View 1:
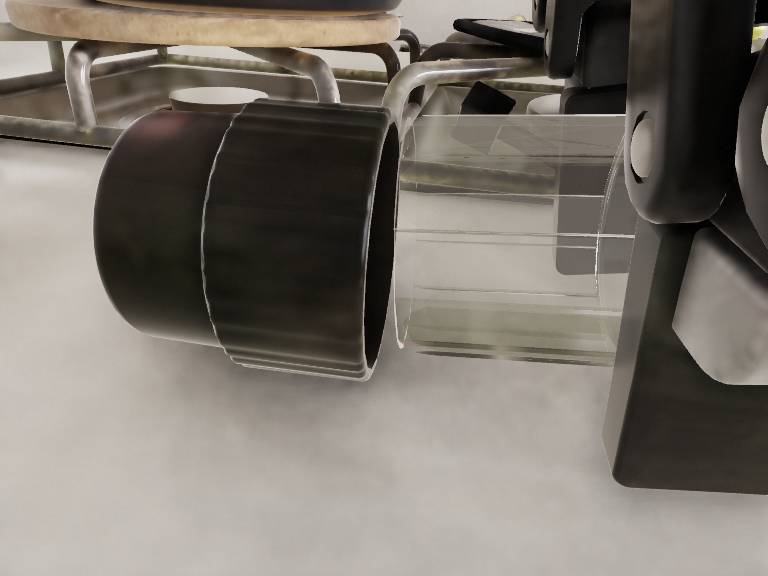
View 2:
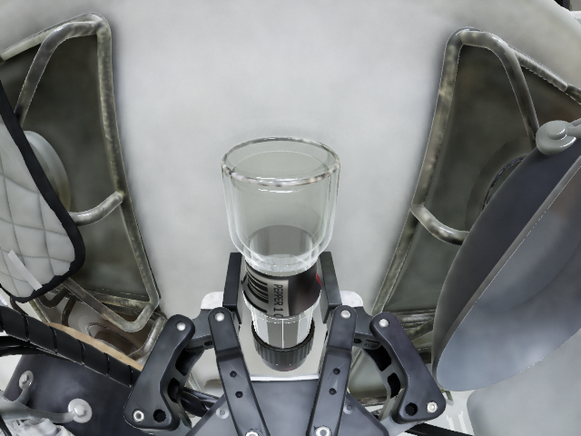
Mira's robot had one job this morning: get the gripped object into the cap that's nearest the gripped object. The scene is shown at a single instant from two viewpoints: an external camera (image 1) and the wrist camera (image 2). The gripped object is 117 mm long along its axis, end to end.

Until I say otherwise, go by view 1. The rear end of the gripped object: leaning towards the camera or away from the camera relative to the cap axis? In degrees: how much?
Towards, 1.8°
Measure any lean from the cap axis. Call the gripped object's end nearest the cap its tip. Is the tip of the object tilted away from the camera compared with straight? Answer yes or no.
yes
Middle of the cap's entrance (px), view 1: (384, 248)
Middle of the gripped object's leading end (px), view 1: (406, 235)
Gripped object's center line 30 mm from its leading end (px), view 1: (602, 242)
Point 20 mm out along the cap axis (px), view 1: (508, 260)
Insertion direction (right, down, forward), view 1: [-0.99, -0.10, 0.09]
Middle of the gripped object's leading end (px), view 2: (282, 324)
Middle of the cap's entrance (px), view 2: (283, 324)
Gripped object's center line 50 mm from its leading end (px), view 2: (281, 274)
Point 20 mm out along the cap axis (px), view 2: (282, 306)
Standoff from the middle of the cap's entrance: 3.5 mm
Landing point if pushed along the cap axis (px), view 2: (282, 327)
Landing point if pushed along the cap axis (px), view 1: (385, 233)
